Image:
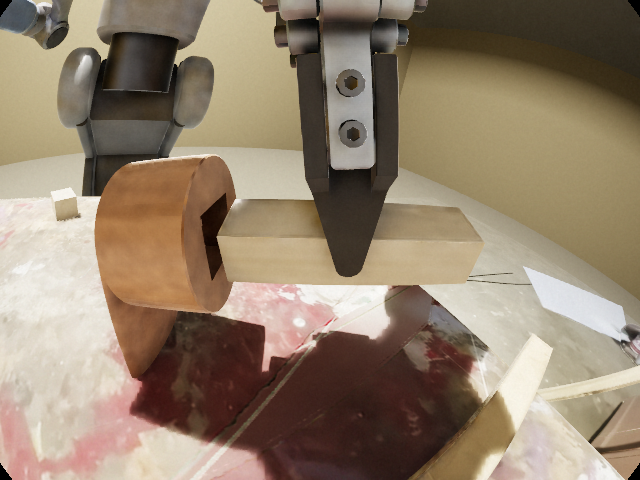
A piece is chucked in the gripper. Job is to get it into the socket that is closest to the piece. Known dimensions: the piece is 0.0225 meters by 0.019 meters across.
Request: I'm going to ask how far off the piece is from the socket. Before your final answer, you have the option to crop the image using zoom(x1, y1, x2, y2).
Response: zoom(150, 50, 510, 410)
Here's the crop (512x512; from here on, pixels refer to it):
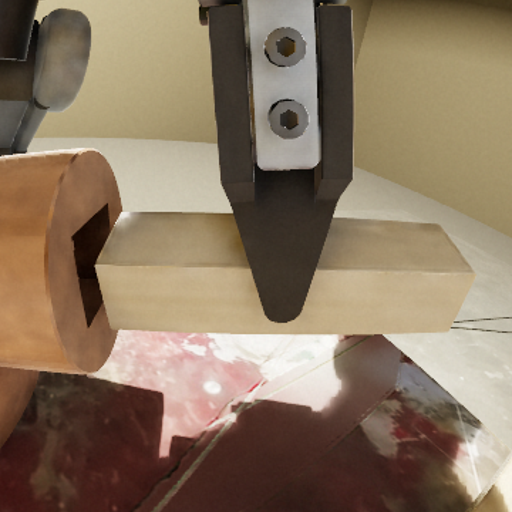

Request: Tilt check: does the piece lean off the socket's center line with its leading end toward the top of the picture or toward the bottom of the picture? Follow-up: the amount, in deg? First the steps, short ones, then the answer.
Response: Leading end at x=115, y=268
50 mm back along its center line: x=323, y=273
If it were straight, that would be at x=323, y=270
The difference has a component of 3.5 px toward the bottom of the picture
At about 4.18 px/mm, that's 3.5 / 4.18 = 0.8 mm
Its tail end leans asin(0.8 / 50) = 1° that way, so its leading end points toward the top of the picture
So: up, 1°

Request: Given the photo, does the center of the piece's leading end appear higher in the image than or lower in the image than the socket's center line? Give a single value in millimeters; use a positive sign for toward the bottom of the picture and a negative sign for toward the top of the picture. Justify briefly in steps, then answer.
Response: Leading end at x=115, y=268, socket at x=97, y=261
Gap along the axis ≈ 6.4 mm
Pushed straight in, it lands at x=90, y=268
Its miss has a component of 7.1 px toward the bottom of the picture
Scale that way ≈ 4.0 px/mm
Offset = 7.1 / 4.0 = 1.8 mm
So: 1.8

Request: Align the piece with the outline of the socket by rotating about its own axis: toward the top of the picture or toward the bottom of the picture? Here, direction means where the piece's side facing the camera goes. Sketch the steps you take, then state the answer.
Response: Across its leading end, its midline runs from x=108, y=235 to x=121, y=298
Matched to the socket, that would run from x=111, y=231 to x=119, y=302
So it's rolled about 12° toward the bottom of the picture
So: up

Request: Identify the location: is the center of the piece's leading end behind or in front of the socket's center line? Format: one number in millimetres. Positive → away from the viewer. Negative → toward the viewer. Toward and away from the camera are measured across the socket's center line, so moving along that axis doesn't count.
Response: -4.9

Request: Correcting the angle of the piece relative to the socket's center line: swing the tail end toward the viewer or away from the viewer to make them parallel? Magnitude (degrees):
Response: 0°

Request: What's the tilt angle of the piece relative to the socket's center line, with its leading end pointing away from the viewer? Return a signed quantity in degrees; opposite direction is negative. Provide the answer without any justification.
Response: 0

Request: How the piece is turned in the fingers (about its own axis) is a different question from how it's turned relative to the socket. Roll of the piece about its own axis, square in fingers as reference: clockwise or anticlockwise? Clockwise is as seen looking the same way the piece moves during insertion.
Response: anticlockwise
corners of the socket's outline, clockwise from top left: x=71, y=236, x=107, y=202, x=116, y=278, x=88, y=329
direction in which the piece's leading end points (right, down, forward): [-1.00, -0.02, -0.03]
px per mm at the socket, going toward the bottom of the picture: 3.9
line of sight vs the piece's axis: 73°
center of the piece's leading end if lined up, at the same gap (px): x=120, y=261
